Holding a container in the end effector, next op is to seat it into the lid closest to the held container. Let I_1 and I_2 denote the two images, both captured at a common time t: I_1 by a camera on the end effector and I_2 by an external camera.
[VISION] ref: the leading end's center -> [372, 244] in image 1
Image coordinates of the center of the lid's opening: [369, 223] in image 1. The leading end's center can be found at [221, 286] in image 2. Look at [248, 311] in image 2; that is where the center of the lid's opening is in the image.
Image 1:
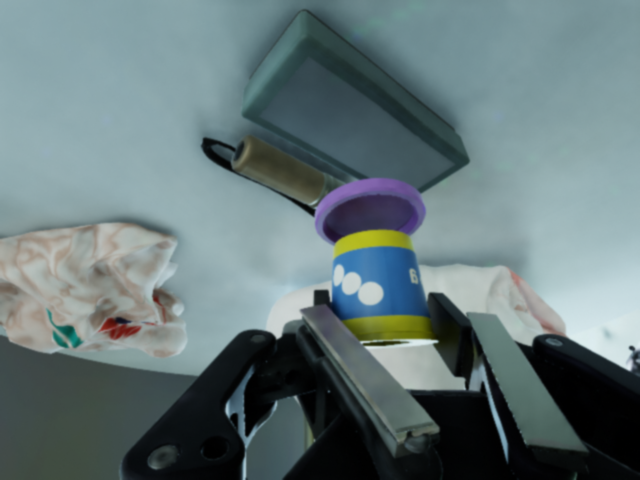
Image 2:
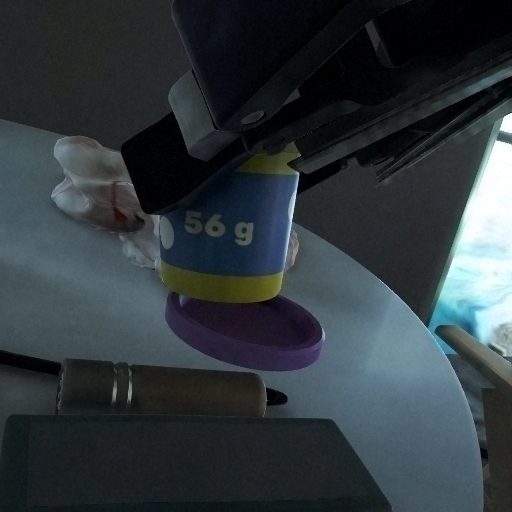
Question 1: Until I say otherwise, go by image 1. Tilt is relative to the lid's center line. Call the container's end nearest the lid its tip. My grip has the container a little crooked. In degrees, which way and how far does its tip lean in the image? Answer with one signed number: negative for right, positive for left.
-1.9°

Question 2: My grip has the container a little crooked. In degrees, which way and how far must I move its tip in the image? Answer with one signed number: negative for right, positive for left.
1.9°

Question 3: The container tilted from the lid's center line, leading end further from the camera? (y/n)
no

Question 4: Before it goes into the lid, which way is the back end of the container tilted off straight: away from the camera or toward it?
The back end is tilted 9.9° away from the camera.

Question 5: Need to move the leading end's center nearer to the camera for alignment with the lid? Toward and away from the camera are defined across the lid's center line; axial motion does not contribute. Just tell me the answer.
yes
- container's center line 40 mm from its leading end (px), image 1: [379, 328]
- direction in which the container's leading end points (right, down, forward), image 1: [-0.03, -0.93, 0.36]
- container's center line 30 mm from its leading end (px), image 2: [230, 191]
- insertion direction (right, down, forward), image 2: [-0.25, 0.93, 0.28]
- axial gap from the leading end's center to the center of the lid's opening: 4.8 mm
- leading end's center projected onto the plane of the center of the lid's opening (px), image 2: [217, 299]
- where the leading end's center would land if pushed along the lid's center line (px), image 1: [370, 235]

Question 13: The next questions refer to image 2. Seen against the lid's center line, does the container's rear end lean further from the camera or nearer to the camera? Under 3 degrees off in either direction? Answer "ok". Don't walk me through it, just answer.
further

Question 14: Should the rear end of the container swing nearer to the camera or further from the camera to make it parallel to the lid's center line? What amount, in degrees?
nearer, 4.9 degrees
